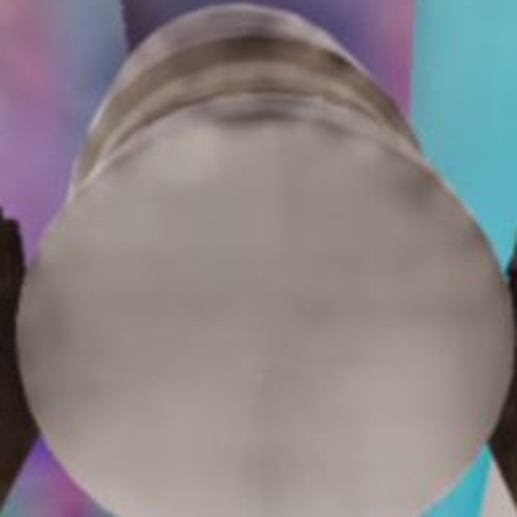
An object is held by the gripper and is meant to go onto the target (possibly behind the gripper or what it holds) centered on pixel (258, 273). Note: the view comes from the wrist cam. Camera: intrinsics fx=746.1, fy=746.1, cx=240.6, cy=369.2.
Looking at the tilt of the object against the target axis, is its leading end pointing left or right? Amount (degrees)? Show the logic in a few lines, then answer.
Leading end at [264, 314]
10 mm back along its center line: [262, 352]
If it were straight, that would be at [271, 358]
The difference has a component of 7.4 px left
At about 9.47 px/mm, that's 7.4 / 9.47 = 0.8 mm
Its back end leans asin(0.8 / 10) = 5° that way, so its leading end points right
Answer: 5° right

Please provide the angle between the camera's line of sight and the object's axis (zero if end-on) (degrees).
24

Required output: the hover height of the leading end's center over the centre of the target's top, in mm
6.7

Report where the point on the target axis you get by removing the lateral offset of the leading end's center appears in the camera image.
[261, 298]

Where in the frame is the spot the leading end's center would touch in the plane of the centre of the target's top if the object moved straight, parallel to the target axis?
[260, 289]
